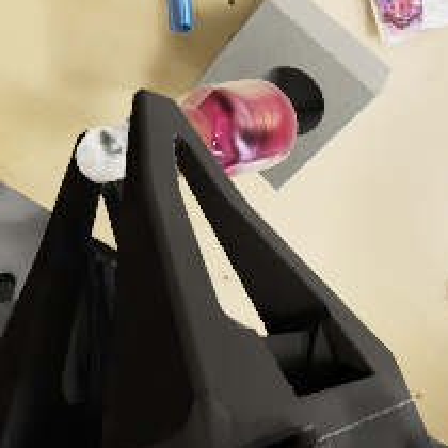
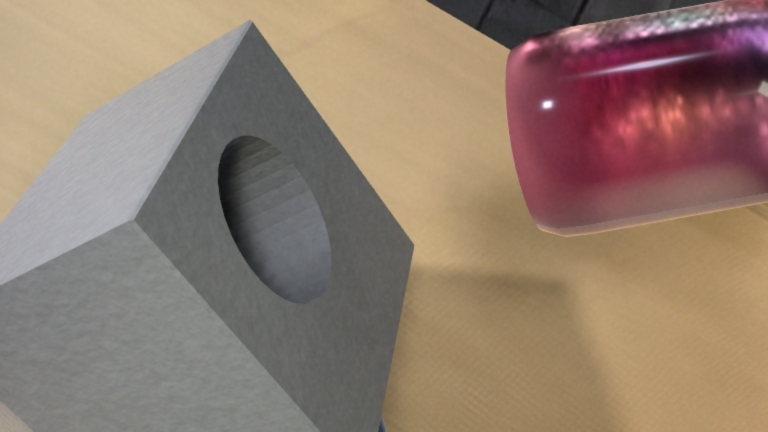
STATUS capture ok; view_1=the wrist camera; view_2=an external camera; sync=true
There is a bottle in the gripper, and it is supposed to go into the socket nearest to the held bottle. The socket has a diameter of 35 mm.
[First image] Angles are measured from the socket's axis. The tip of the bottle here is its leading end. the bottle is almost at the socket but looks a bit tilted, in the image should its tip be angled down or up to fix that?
its tip should be angled up.
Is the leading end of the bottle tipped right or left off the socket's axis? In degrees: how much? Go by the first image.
9 degrees right
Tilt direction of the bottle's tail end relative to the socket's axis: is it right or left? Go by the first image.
left
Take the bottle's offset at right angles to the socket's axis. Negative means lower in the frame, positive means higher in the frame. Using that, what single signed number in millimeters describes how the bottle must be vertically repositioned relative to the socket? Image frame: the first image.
-9.0 mm
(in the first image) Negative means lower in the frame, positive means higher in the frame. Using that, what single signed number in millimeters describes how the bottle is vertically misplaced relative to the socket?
+9.0 mm
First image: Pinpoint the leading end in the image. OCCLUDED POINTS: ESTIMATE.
[262, 121]
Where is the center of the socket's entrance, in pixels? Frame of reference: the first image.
[288, 101]
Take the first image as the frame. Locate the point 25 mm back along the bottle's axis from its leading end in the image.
[228, 128]
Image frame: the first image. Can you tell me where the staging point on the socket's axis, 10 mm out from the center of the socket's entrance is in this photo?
[282, 107]
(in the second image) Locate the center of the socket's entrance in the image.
[278, 218]
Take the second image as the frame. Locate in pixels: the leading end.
[526, 140]
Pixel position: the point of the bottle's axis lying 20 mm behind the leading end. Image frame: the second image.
[651, 118]
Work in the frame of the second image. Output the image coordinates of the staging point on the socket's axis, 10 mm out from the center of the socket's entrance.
[319, 199]
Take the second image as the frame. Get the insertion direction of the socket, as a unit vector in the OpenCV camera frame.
[-0.83, 0.37, 0.41]
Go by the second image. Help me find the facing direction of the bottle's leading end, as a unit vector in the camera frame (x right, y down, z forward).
[-0.93, 0.15, 0.34]
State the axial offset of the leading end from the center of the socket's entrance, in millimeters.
53.5
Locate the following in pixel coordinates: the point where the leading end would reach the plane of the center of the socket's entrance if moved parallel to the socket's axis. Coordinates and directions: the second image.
[269, 255]
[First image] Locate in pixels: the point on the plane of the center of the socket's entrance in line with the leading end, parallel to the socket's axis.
[299, 85]
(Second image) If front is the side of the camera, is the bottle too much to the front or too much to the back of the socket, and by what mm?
Too much to the front, 8.8 mm.
